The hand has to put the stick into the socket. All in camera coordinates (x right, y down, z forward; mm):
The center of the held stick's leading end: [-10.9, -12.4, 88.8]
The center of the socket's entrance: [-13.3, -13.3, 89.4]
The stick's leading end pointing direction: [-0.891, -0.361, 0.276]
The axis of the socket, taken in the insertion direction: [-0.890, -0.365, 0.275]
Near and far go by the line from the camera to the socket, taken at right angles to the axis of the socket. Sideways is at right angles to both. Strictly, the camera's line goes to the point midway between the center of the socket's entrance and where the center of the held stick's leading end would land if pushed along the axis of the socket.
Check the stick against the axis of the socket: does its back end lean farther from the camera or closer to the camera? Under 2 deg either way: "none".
none

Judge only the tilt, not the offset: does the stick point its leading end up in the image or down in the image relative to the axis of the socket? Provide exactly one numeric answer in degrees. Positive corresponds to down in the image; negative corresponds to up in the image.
0

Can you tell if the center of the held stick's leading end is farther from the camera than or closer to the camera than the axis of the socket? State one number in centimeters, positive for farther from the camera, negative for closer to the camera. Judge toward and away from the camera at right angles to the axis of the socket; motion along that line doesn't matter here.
0.0
